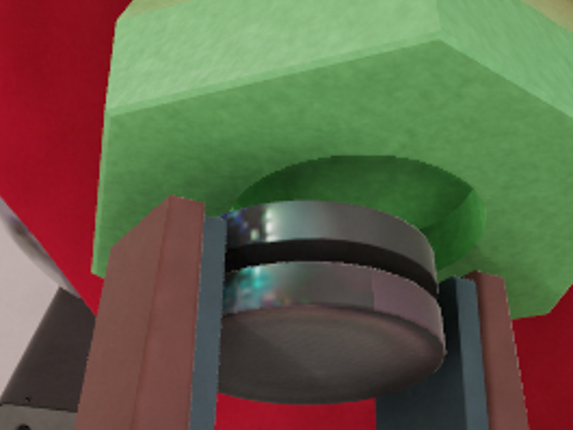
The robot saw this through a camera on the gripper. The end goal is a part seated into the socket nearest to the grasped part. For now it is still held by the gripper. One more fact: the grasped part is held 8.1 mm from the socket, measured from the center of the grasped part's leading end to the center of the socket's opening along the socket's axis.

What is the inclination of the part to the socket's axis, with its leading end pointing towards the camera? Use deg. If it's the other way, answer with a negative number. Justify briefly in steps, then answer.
If it were straight, the part would be seen about 62° from end-on
It's seen about 65° from end-on
Its tail end leans 65 - 62 = 3° further from the camera, so its leading end points nearer to the camera
=> 3
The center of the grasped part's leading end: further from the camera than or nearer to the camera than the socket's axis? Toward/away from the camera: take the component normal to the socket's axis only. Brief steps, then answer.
Leading end at (303, 260), socket at (355, 227)
Gap along the axis ≈ 8.1 mm
Pushed straight in, it lands at (301, 206)
Its miss has a component of 22.9 px nearer to the camera
Scale that way ≈ 3.85 px/mm
Offset = 22.9 / 3.85 = 5.9 mm
=> Nearer
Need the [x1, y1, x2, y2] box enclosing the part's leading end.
[175, 198, 433, 312]
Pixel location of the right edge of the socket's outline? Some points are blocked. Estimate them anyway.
(486, 223)
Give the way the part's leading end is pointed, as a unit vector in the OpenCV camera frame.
[0.02, -0.76, 0.65]
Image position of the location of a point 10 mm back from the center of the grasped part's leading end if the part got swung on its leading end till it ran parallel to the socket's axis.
(306, 335)
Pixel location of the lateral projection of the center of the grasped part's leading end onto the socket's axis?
(359, 281)
